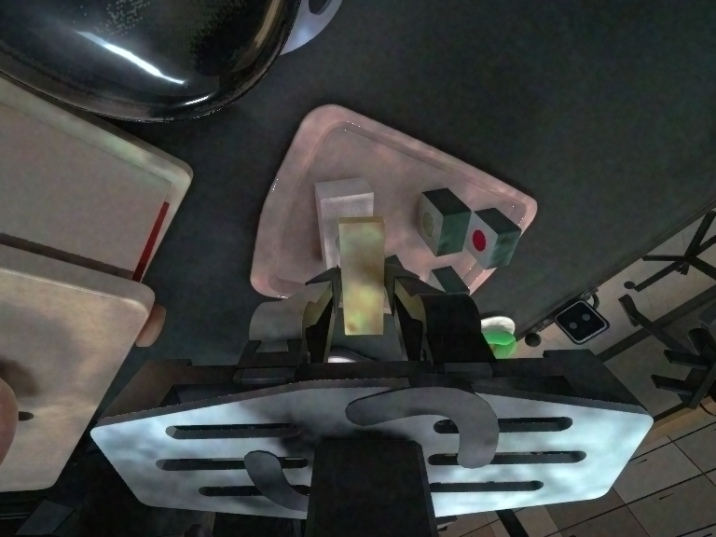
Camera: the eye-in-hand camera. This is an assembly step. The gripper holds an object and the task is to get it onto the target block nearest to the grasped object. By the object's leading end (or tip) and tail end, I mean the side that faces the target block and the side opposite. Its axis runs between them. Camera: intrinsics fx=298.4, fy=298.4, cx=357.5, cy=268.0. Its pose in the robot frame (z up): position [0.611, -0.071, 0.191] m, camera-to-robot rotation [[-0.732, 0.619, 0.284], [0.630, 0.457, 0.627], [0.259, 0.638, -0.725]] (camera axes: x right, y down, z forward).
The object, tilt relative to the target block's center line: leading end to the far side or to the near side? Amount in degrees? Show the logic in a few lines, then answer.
Leading end at [362, 276]
10 mm back along its center line: [362, 285]
If it were straight, that would be at [367, 287]
The difference has a component of 3.4 px to the near side
At about 1.18 px/mm, that's 3.4 / 1.18 = 2.9 mm
Its tail end leans asin(2.9 / 10) = 17° that way, so its leading end points to the far side
Answer: Far side, 17°

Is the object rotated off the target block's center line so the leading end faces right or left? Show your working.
Leading end at [362, 276]
10 mm back along its center line: [362, 285]
If it were straight, that would be at [367, 287]
The difference has a component of 3.1 px left
At about 1.73 px/mm, that's 3.1 / 1.73 = 1.8 mm
Its tail end leans asin(1.8 / 10) = 10° that way, so its leading end points right
Answer: Right

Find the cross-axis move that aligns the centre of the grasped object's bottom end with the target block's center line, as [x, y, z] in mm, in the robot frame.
[0.0, 0.3, 0.0]

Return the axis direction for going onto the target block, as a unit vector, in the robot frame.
[0.00, 0.00, -1.00]

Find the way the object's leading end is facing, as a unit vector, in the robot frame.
[-0.05, 0.34, -0.94]
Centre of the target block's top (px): [349, 242]
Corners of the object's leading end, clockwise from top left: [339, 217], [383, 216], [382, 325], [345, 325]
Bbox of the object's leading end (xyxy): [339, 216, 383, 325]
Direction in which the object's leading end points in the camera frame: [0.01, -0.48, 0.88]
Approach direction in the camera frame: [-0.26, -0.64, 0.72]
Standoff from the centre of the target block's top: 35.9 mm
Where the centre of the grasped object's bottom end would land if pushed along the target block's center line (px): [348, 242]
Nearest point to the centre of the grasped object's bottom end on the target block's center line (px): [363, 276]
